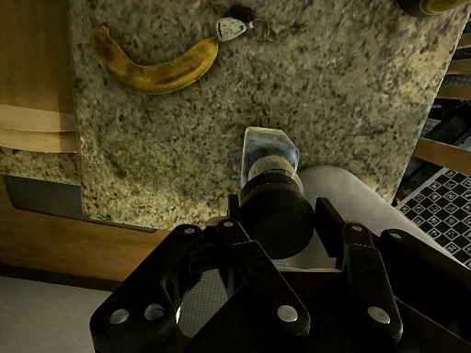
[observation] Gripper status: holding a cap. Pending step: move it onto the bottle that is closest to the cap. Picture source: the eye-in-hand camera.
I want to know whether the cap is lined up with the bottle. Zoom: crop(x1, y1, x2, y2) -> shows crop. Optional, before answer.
crop(200, 150, 330, 280)
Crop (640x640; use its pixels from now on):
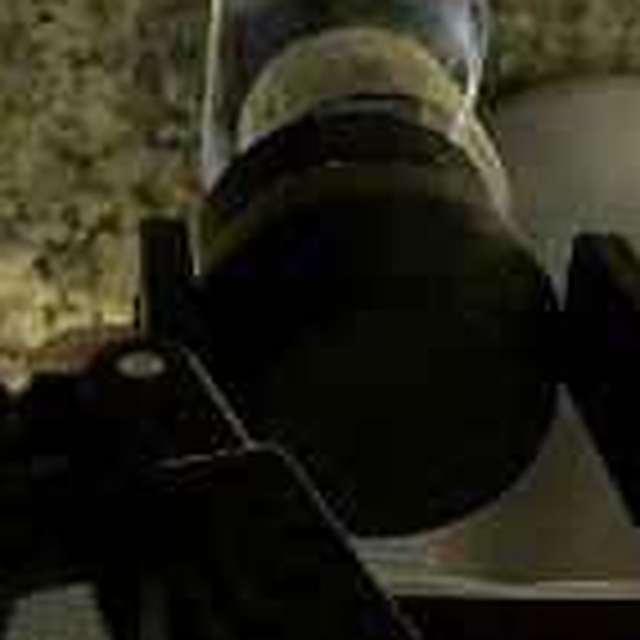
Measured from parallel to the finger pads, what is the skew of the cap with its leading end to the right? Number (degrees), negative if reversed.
0
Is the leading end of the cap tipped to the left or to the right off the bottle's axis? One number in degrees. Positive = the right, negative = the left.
0
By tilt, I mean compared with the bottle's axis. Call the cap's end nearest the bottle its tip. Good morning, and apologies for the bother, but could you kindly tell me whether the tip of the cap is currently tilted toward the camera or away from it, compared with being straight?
Toward
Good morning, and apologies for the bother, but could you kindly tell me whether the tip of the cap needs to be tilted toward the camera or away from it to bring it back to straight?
Away
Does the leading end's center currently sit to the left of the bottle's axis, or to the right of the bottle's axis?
Left
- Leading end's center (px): (345,240)
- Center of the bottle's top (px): (375,223)
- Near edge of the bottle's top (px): (346,102)
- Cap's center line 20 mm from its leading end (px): (363,319)
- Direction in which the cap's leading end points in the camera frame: [-0.01, -0.49, 0.87]
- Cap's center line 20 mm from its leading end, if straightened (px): (358,300)
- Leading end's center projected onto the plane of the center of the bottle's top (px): (342,226)
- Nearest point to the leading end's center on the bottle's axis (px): (379,237)
